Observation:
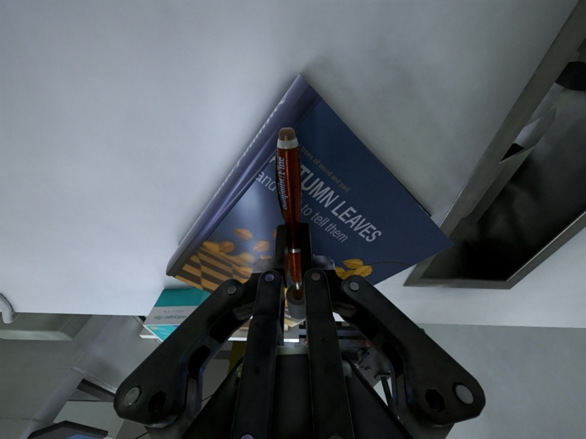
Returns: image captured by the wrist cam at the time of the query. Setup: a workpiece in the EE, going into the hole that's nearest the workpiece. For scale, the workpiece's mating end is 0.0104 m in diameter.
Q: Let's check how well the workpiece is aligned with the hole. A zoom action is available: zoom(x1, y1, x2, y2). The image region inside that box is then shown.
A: zoom(250, 240, 350, 340)
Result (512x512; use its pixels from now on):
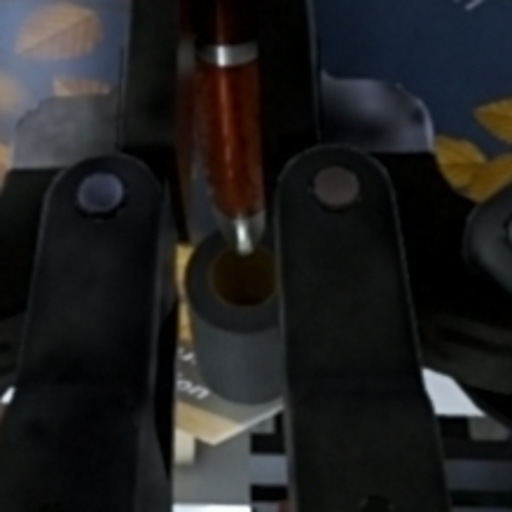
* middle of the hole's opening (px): [245, 275]
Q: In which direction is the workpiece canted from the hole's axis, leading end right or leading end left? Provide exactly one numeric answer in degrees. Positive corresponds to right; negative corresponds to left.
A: 0
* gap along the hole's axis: 3 mm
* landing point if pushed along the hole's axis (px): [244, 254]
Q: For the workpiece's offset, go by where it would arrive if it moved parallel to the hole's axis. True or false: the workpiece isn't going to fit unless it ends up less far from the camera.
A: True
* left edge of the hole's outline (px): [211, 278]
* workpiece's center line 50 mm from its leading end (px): [228, 50]
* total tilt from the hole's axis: 0°
